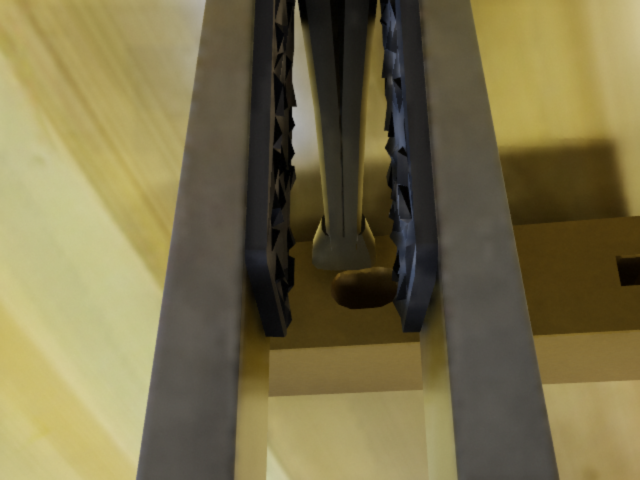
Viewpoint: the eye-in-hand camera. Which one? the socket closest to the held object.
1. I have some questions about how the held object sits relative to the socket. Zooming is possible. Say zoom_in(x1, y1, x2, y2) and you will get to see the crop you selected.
zoom_in(150, 70, 450, 370)
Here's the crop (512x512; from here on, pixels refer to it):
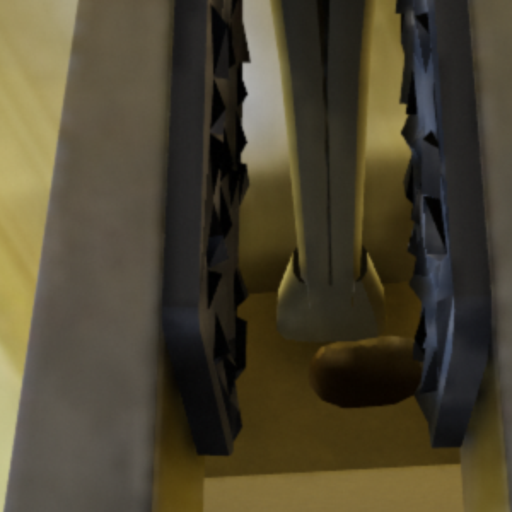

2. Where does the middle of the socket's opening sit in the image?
[368, 371]

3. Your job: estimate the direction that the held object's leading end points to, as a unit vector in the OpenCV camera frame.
[0.04, 0.61, 0.79]

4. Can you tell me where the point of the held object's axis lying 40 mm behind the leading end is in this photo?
[326, 83]

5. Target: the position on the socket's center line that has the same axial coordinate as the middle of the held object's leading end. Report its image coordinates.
[365, 361]

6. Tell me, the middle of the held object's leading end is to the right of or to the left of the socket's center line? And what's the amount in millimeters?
Left, 3 mm

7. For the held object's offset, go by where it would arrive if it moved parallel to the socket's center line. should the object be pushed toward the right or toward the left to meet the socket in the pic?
toward the right

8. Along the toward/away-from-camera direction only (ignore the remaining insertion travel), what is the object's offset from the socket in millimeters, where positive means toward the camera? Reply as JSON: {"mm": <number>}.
{"mm": -5}

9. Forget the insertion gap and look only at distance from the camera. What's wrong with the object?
Too far from the camera.

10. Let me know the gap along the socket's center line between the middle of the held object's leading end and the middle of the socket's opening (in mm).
3 mm

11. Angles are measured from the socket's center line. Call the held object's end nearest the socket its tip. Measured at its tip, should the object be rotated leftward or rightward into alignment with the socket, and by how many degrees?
Rightward, 11°

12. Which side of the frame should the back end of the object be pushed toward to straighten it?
Left

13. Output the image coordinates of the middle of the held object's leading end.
[331, 328]

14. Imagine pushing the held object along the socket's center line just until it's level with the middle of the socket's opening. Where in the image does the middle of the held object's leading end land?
[335, 339]

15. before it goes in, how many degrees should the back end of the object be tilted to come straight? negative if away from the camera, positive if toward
+10°

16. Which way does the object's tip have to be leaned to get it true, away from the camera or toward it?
Away
